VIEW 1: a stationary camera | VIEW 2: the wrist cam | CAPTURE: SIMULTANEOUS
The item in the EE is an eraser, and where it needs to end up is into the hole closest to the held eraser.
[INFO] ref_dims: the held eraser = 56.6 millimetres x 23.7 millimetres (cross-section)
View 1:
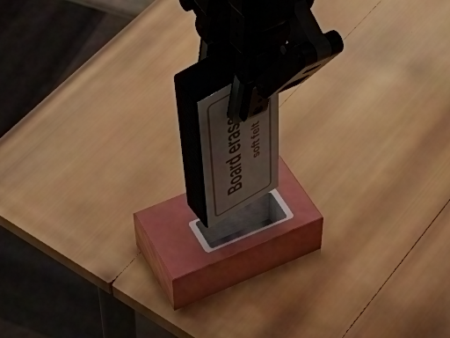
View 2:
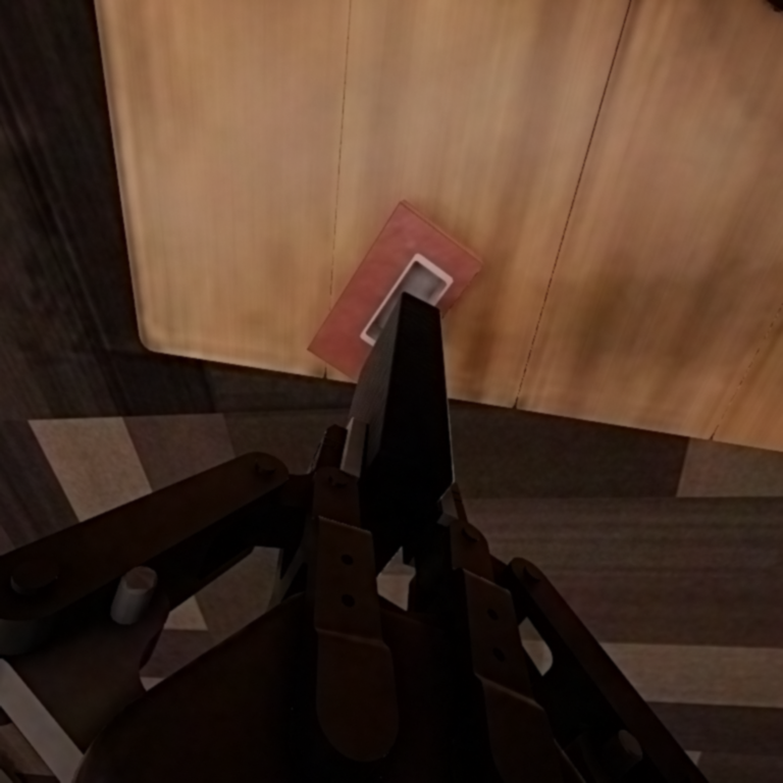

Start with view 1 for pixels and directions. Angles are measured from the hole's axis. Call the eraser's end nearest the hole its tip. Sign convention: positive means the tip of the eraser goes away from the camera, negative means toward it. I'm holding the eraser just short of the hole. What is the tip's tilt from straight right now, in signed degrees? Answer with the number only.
6
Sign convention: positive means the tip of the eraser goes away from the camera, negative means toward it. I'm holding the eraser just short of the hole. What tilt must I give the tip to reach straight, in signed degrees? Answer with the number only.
-6
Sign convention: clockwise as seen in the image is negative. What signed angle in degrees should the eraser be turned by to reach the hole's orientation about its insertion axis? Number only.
-7
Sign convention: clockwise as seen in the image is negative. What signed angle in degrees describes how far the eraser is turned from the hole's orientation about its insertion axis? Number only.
7
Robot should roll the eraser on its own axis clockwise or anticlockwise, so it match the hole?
clockwise
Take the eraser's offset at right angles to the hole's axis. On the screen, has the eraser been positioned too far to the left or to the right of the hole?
It has been positioned too far to the left.
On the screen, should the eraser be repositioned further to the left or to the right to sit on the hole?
It should be repositioned further to the right.
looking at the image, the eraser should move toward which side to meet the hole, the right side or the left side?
the right side
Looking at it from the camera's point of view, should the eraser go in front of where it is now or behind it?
behind
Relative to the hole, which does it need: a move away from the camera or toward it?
away
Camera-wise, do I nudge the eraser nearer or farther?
farther
